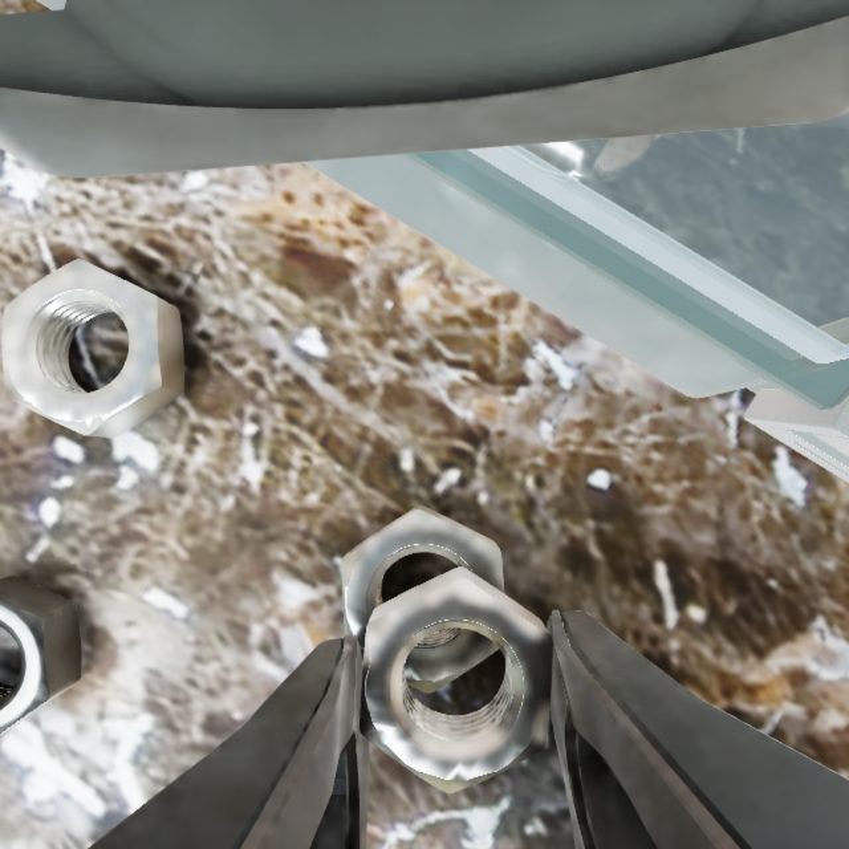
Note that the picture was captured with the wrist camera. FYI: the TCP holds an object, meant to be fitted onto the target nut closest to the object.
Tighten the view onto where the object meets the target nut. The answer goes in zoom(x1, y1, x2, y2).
zoom(250, 419, 680, 849)
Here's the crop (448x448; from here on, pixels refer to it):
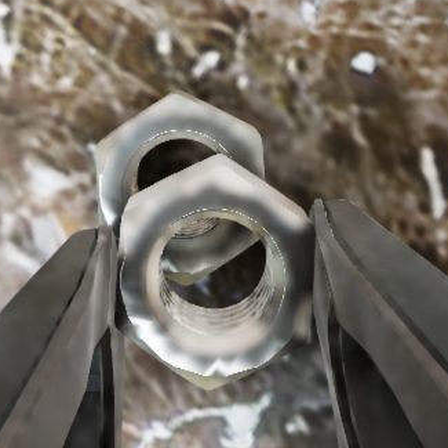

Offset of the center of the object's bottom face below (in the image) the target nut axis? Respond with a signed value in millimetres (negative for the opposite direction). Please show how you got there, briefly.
Leading end at (213, 252), target nut at (180, 190)
Gap along the axis ≈ 3.5 mm
Pushed straight on, it lands at (212, 246)
Its miss has a component of 55.8 px down in the image
Scale that way ≈ 7.24 px/mm
Offset = 55.8 / 7.24 = 7.7 mm
Answer: 7.7
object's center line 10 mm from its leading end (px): (214, 274)
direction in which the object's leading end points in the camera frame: [0.02, 0.04, 1.00]
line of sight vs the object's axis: 15 degrees
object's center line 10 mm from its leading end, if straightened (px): (214, 274)
